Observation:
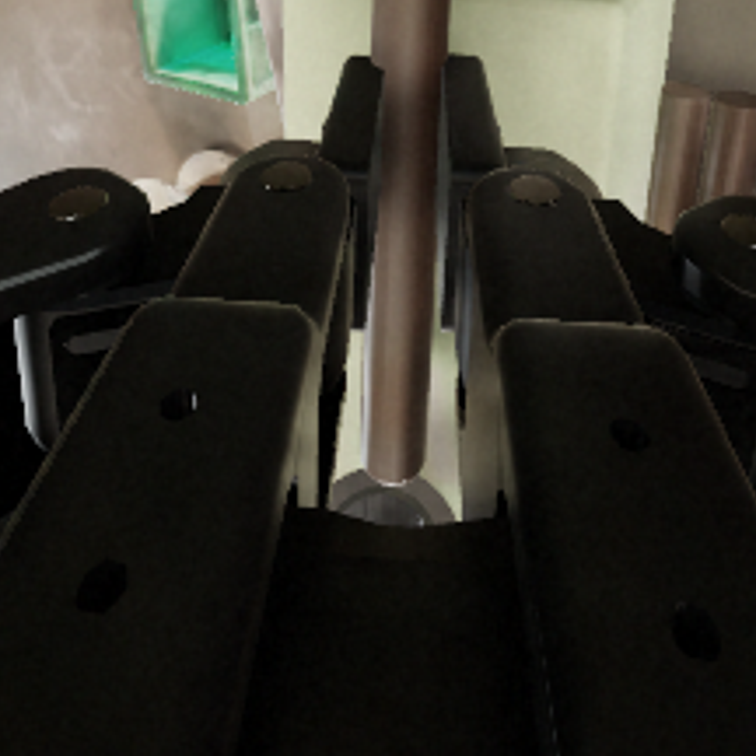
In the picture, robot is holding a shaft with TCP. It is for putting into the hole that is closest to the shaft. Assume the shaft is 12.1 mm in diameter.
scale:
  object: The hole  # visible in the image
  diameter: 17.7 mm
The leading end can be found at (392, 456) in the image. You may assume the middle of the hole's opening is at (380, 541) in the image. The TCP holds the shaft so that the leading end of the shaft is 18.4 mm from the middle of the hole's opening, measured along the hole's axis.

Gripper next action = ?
It's lined up and straight, so push it straight in.
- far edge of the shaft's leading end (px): (393, 427)
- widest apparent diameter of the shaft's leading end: 67 px
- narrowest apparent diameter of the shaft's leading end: 61 px
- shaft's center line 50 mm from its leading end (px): (403, 208)
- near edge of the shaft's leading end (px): (392, 488)
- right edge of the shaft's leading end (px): (426, 457)
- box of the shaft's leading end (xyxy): [359, 427, 426, 488]
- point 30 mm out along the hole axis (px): (382, 408)
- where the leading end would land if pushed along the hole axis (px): (391, 535)
